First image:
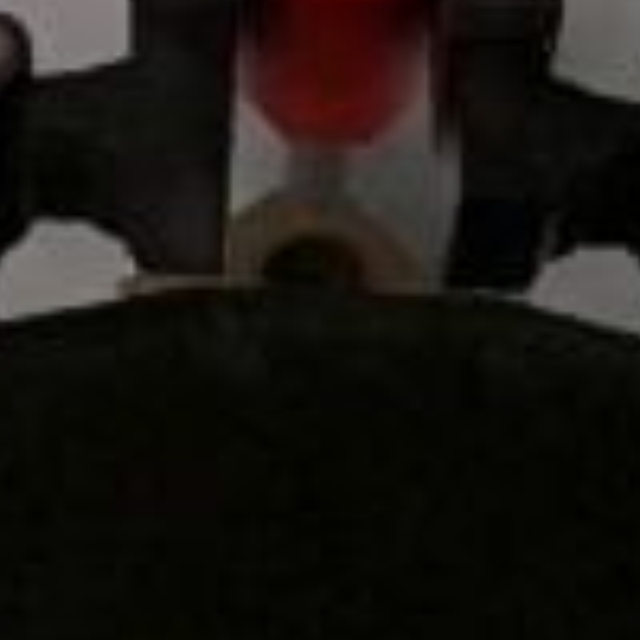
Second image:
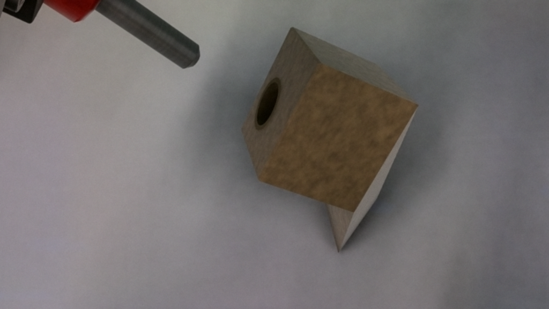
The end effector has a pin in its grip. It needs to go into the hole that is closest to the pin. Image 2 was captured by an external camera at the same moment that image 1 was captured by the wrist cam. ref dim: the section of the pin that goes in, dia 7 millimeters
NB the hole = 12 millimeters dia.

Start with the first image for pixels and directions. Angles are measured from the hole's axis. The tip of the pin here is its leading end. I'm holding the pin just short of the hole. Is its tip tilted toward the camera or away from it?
Away from the camera.
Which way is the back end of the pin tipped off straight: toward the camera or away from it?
The back end is tipped toward the camera.
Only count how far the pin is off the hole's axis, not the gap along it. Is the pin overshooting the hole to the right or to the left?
right
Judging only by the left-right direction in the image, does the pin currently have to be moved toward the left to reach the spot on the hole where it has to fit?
Yes
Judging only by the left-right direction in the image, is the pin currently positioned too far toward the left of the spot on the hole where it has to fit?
No
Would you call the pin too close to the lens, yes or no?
Yes
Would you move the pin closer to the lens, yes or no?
No
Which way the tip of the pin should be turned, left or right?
It should be turned to the right.
